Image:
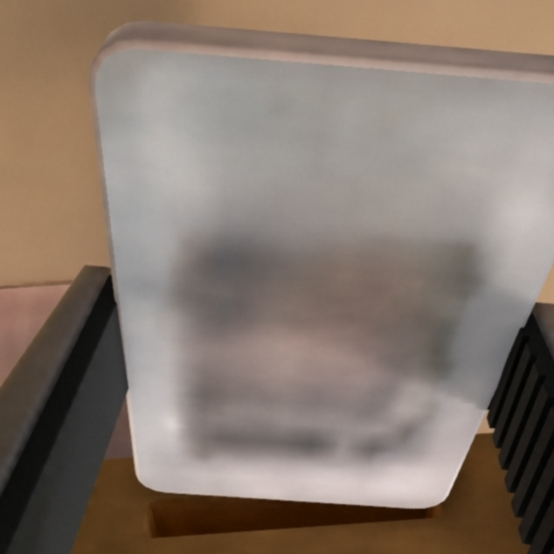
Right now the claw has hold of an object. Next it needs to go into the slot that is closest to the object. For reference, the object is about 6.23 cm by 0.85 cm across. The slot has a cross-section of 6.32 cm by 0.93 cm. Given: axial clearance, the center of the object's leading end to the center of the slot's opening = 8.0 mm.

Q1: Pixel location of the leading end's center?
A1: [290, 484]
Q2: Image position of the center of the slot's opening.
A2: [292, 508]
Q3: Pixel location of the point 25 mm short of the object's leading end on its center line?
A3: [302, 409]
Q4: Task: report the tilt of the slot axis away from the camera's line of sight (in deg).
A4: 36
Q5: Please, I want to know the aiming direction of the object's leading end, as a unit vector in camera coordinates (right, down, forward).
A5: [-0.08, 0.77, 0.63]
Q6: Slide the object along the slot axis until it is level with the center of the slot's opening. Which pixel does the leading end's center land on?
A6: [291, 508]
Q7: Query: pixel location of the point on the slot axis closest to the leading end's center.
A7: [291, 484]
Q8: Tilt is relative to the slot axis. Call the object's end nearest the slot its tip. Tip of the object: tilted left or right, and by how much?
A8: Left by 6°
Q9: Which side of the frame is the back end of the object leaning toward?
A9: Right
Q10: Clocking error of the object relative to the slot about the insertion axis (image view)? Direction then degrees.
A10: CW 5 deg
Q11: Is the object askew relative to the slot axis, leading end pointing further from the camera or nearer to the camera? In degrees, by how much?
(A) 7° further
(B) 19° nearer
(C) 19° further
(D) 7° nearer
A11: A
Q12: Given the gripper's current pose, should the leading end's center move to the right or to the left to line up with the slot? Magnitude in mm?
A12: 0 mm
